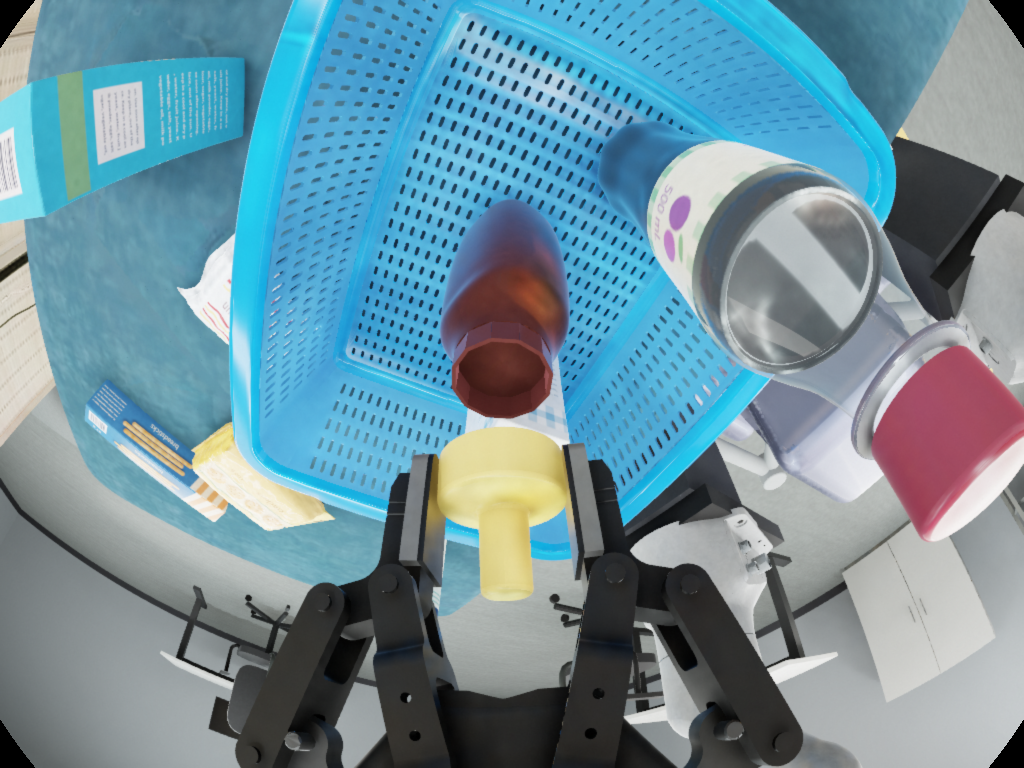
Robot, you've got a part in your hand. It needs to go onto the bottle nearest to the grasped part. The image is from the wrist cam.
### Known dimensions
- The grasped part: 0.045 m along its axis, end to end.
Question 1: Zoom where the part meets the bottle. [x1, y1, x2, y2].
[340, 240, 750, 650]
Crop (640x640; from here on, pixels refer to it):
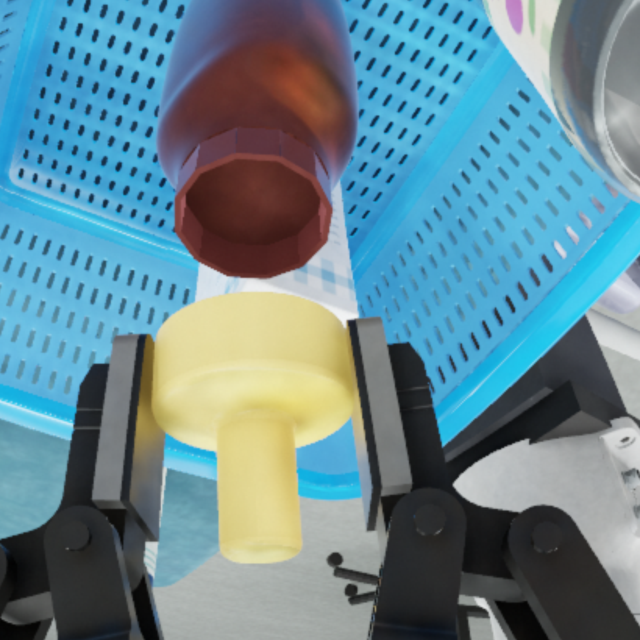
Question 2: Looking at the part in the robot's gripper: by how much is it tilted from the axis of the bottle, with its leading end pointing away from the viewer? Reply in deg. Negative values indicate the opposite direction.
-10
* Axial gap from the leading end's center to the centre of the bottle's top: 20.1 mm
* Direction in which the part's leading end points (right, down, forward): [-0.05, -0.74, 0.67]
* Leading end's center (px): (251, 346)
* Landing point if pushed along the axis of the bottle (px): (253, 281)
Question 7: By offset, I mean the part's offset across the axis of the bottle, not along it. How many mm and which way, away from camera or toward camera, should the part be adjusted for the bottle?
18.0 mm toward the camera.
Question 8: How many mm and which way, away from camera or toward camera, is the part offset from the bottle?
18.0 mm away from the camera.
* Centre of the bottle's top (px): (252, 220)
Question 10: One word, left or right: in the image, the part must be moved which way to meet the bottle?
left
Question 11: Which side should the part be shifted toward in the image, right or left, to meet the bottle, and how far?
Left, 0.6 mm
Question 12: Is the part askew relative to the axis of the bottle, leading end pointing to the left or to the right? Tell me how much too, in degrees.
Left, 4 deg
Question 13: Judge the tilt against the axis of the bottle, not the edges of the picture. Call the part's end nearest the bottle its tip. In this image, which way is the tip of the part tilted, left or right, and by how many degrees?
Left, 4 degrees
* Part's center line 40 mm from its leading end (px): (260, 531)
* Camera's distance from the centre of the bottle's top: 14.1 cm
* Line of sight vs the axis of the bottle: 38 deg
